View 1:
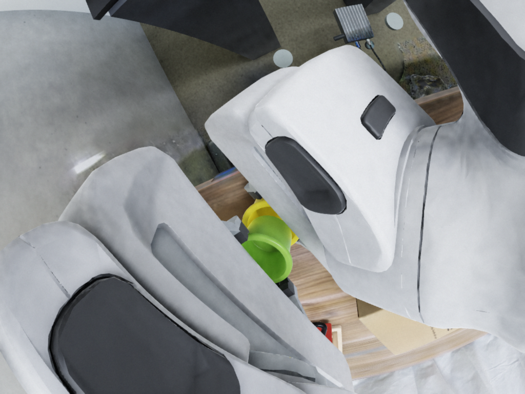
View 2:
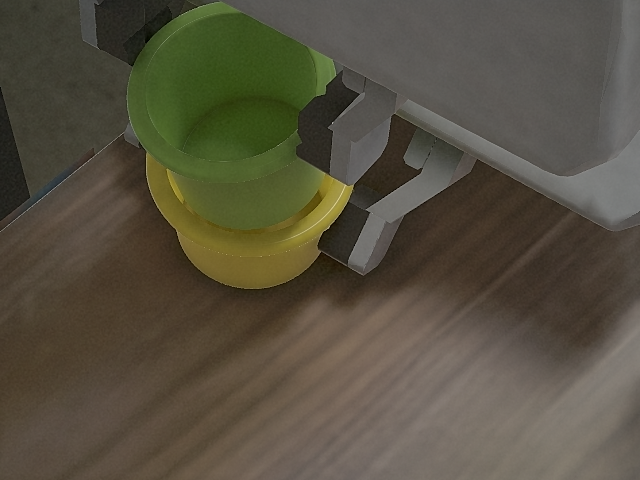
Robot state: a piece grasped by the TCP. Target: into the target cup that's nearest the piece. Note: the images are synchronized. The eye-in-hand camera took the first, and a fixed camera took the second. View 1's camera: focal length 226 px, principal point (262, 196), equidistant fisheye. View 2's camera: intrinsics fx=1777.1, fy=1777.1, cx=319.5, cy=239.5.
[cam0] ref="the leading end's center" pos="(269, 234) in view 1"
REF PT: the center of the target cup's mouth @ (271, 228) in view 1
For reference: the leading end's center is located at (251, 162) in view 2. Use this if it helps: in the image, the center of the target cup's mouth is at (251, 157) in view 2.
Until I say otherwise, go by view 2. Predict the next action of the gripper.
Swing the piece's back end 7° right, pivoting on its leading end. Move the piece 4.0 mm away from the camera. Then guide it straight in.
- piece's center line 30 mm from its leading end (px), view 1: (261, 256)
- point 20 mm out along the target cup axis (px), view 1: (269, 242)
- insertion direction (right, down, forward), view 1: [0.14, -0.49, 0.86]
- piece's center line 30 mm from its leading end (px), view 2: (234, 101)
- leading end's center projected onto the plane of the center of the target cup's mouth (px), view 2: (251, 170)
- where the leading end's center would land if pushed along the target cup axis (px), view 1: (270, 231)

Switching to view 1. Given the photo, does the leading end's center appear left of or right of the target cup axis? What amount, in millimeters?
left, 0.7 mm

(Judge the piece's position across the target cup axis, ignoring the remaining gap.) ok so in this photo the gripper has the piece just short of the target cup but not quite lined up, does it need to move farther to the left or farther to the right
farther to the right
